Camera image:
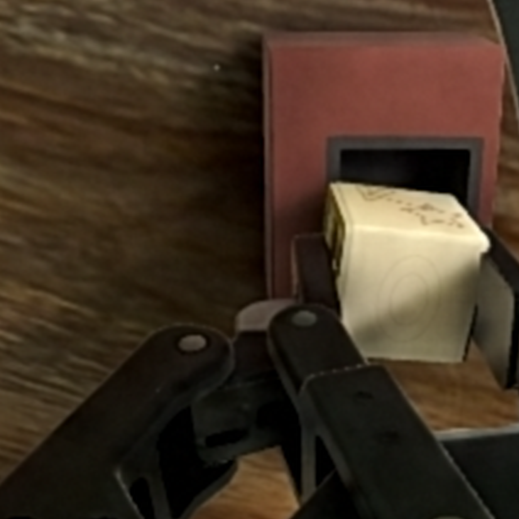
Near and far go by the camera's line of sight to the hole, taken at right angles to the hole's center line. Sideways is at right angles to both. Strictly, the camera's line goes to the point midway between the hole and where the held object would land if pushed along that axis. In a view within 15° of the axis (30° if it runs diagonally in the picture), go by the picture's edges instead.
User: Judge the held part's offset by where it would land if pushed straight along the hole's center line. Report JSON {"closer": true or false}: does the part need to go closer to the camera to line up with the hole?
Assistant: {"closer": true}

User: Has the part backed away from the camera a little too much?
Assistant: Yes

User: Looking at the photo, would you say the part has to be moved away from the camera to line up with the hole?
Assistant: No

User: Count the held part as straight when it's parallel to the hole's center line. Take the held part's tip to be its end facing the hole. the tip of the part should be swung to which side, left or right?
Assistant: left

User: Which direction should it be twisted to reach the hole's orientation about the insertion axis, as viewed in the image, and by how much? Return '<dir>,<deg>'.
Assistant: counterclockwise,6

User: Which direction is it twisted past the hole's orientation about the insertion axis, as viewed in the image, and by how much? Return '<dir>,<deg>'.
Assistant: clockwise,6

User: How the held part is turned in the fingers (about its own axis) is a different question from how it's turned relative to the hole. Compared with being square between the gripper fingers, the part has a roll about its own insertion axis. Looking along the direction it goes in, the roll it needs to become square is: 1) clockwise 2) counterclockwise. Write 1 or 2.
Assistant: 2

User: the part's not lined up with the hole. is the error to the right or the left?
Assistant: to the left

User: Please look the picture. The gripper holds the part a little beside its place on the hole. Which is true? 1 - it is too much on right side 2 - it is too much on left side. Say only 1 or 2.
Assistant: 2
